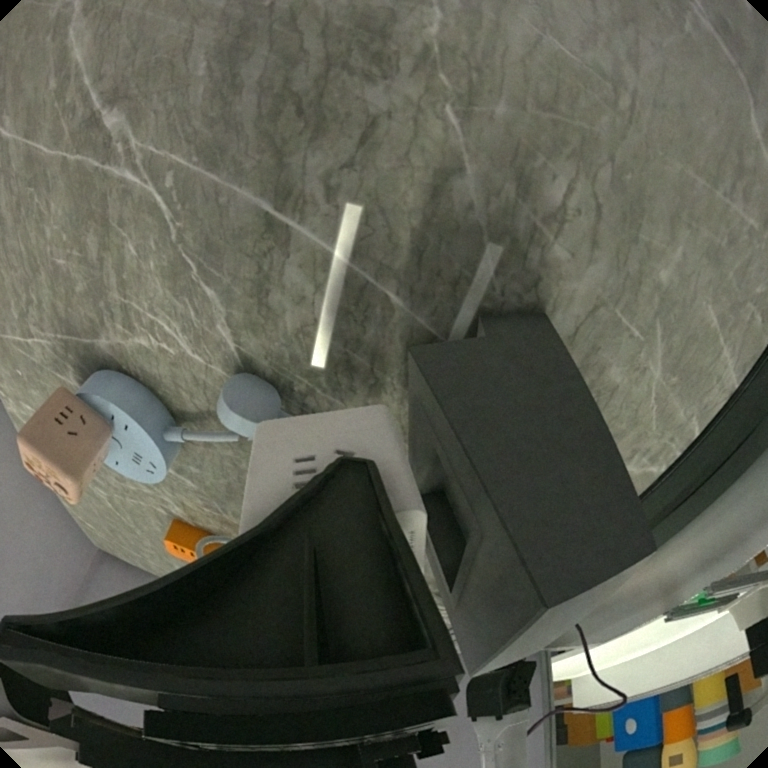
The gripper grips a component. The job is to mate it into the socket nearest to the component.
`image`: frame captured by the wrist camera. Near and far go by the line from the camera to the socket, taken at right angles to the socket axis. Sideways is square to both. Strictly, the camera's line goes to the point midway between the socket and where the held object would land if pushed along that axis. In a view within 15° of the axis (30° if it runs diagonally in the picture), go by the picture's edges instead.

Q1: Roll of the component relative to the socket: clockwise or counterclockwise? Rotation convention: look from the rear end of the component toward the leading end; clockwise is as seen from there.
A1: counterclockwise
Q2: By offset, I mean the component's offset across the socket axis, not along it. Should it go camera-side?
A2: No.
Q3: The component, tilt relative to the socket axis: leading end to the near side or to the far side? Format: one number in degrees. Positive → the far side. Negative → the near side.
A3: -1.4
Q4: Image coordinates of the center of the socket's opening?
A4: [436, 508]
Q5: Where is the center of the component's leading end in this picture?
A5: [407, 498]
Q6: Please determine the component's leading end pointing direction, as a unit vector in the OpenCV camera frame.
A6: [0.98, -0.14, 0.12]
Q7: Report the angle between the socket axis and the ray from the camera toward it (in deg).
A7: 76.8°
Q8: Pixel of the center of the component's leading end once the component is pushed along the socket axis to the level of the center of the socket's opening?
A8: [435, 492]
